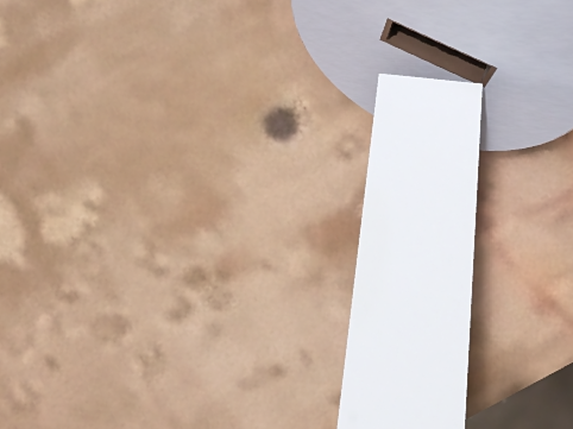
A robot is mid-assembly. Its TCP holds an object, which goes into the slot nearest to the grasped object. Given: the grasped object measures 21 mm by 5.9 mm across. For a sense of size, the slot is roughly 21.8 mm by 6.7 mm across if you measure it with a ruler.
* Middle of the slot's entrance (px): [437, 53]
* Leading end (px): [429, 84]
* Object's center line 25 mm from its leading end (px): [419, 202]
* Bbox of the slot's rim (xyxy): [385, 21, 491, 84]
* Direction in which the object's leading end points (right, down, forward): [0.11, -0.92, 0.37]
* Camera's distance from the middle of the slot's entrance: 13.2 cm
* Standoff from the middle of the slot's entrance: 4.7 mm
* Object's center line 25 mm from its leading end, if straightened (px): [386, 183]
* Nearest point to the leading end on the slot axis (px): [429, 70]
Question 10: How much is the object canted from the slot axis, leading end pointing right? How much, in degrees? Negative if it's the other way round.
-17
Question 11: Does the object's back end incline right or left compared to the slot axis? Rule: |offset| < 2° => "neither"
Right
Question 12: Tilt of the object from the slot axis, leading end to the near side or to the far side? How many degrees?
12° to the near side
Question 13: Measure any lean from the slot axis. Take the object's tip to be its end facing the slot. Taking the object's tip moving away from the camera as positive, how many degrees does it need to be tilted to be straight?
12°
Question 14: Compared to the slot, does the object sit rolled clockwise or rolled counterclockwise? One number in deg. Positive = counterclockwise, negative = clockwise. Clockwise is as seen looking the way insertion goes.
9
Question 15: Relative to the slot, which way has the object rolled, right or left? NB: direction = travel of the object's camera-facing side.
Left
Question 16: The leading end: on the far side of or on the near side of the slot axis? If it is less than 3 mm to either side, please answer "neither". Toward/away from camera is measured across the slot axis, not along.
Far side
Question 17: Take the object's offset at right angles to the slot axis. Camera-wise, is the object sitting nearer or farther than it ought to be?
farther
